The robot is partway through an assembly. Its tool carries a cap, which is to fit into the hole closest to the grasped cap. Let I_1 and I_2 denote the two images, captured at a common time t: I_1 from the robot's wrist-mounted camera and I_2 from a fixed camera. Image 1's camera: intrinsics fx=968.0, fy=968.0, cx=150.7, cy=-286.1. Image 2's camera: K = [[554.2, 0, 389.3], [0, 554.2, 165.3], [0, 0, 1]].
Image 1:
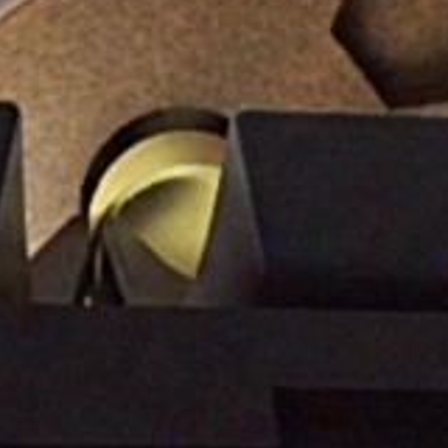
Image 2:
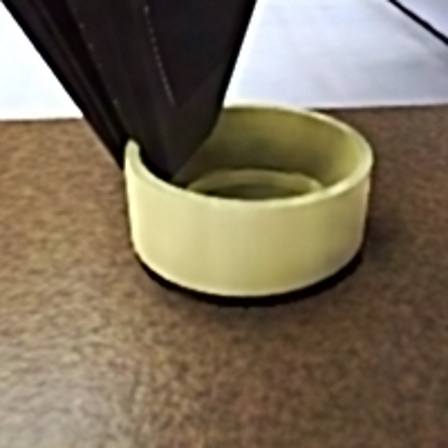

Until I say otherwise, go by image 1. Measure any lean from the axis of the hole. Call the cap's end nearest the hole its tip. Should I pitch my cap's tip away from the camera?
No.
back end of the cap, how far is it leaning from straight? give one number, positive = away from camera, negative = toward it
-2°
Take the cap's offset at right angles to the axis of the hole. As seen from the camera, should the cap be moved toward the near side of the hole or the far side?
near
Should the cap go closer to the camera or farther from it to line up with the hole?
Closer
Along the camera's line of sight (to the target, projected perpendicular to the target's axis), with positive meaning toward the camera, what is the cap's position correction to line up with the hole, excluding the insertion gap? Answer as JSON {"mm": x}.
{"mm": 2.2}
